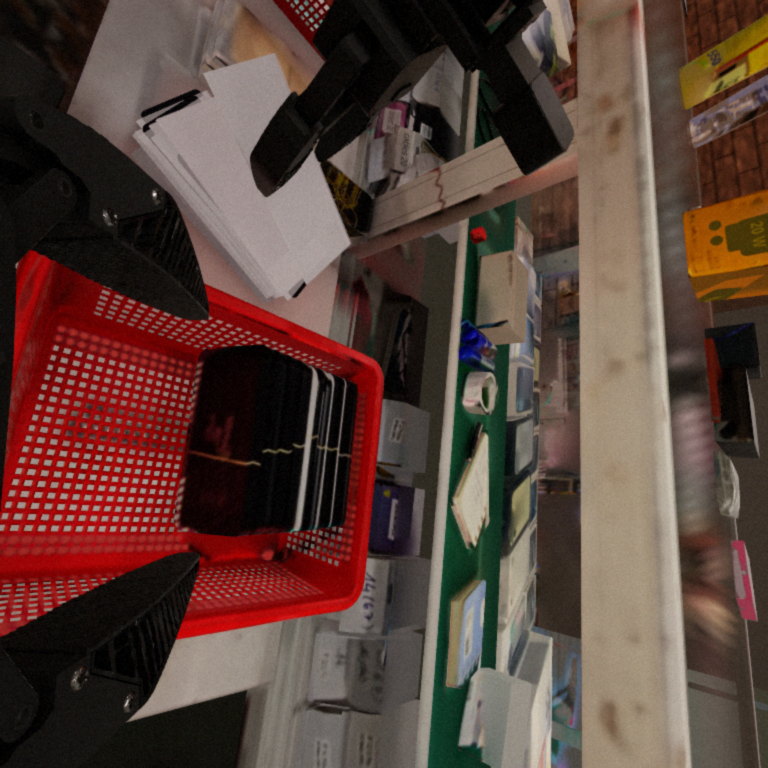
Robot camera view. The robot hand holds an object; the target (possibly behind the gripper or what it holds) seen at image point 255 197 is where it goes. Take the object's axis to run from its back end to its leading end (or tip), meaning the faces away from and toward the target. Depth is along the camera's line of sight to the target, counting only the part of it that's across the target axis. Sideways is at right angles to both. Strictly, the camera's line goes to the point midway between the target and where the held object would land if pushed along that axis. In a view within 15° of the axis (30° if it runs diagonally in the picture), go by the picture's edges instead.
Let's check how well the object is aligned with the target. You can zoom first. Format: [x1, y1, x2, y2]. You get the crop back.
[140, 0, 530, 390]
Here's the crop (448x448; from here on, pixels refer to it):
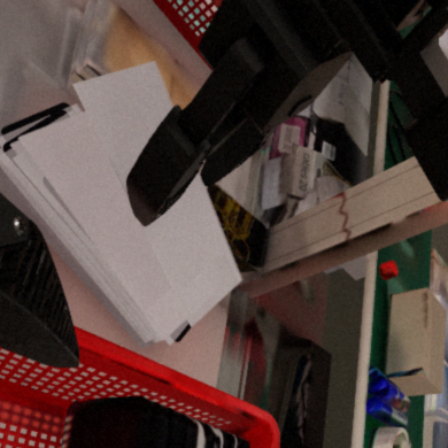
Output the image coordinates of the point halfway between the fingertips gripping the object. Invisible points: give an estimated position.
(166, 211)
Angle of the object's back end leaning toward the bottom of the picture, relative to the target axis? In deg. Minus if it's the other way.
11
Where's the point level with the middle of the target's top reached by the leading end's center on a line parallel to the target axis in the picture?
(138, 224)
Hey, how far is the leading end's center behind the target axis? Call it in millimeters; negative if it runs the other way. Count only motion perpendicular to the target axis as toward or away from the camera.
6
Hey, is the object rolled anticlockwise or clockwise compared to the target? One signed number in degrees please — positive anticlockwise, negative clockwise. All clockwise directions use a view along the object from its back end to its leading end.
-1
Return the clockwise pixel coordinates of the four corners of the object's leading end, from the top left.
(72, 84), (153, 61), (241, 280), (190, 327)
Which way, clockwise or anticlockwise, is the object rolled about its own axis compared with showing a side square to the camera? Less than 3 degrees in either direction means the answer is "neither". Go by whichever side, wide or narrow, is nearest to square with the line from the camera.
Anticlockwise
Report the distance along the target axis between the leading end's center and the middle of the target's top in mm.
49 mm
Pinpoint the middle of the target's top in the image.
(133, 226)
